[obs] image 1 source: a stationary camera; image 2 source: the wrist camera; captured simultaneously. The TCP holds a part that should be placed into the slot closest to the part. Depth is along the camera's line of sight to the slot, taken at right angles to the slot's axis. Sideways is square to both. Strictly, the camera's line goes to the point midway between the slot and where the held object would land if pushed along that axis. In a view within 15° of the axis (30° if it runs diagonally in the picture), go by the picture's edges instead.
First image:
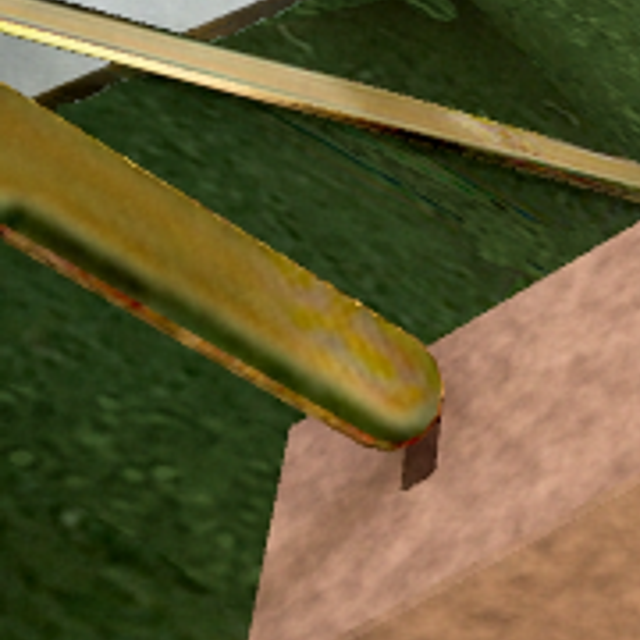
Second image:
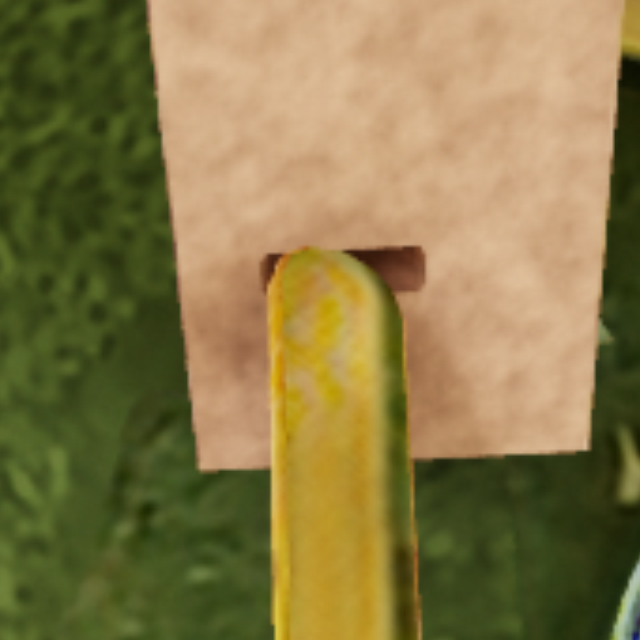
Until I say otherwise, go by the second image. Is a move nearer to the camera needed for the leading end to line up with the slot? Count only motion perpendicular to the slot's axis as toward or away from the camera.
no

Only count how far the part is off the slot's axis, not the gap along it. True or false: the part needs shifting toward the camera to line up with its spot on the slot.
False

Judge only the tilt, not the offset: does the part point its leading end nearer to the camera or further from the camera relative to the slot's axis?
nearer

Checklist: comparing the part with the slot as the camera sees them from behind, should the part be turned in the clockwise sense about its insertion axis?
No

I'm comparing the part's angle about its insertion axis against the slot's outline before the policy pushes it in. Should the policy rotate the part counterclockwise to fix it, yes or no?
Yes.

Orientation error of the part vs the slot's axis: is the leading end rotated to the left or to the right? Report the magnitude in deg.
right, 1°

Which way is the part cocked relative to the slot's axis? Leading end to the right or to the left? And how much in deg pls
right, 1°

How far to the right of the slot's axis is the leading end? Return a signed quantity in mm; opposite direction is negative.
-0.5
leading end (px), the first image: (435, 418)
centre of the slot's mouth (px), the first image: (422, 434)
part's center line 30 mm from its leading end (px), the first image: (75, 204)
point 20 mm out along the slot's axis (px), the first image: (233, 268)
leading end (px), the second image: (335, 256)
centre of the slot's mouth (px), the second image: (343, 273)
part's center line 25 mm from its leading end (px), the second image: (346, 560)
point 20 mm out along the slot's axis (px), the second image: (357, 457)
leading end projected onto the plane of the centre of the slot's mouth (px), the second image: (335, 253)
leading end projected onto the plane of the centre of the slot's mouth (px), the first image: (438, 421)
